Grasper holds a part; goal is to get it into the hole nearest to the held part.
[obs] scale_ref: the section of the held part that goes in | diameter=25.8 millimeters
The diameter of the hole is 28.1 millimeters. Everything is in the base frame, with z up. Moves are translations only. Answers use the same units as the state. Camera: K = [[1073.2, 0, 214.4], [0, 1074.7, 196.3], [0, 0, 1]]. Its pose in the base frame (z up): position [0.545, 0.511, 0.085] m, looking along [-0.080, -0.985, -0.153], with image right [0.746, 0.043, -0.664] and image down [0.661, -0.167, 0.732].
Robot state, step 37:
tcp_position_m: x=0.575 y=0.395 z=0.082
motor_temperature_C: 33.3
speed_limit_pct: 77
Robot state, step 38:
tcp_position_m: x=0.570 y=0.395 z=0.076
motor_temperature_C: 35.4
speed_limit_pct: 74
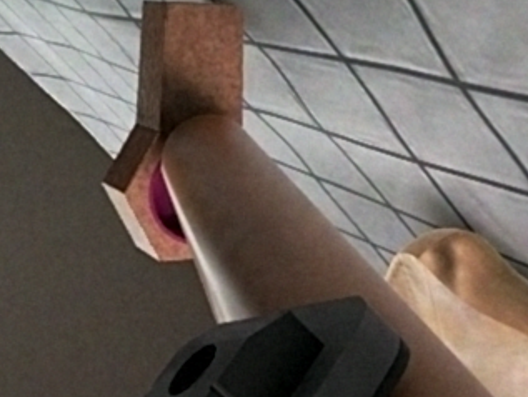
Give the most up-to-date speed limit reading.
74%
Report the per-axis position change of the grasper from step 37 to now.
x=-0.005 y=0.000 z=-0.006
